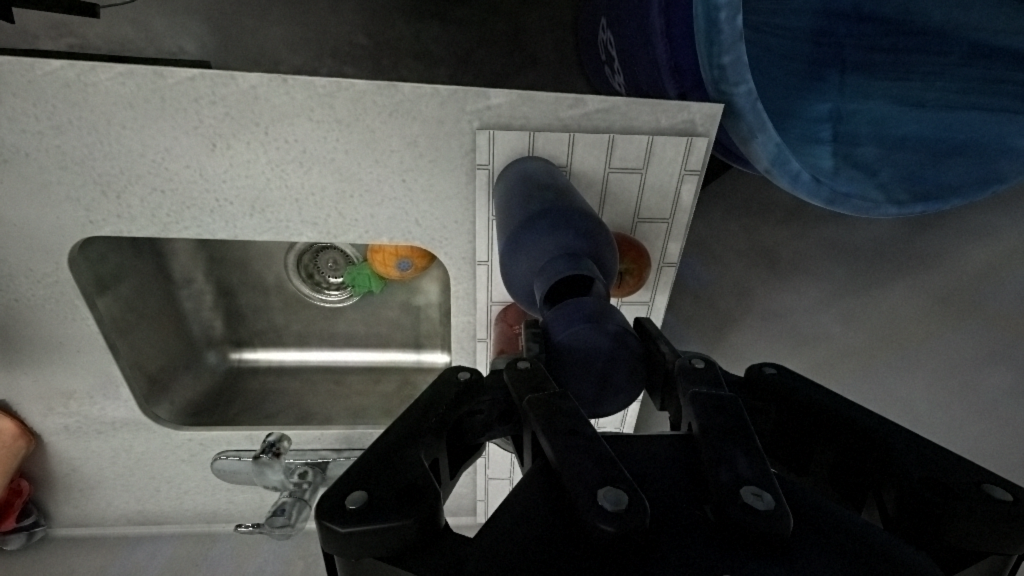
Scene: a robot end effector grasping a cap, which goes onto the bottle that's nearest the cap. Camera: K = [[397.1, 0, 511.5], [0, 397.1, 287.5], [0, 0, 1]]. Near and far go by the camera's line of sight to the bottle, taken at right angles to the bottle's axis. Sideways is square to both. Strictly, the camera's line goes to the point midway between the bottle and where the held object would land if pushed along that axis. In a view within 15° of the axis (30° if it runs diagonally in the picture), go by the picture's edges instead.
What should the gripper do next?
Tilt the cap's tail end 9° away from the viewer, pivoting on its leading end. Move the cap 3.1 mm to the right and 1.8 mm toward the viewer. Then guide it straight on.
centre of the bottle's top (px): (574, 302)
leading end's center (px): (582, 340)
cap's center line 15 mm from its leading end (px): (588, 357)
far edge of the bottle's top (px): (585, 330)
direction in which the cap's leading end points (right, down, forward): [0.00, -0.33, 0.94]
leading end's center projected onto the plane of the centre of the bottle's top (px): (570, 307)
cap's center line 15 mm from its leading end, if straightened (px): (590, 362)
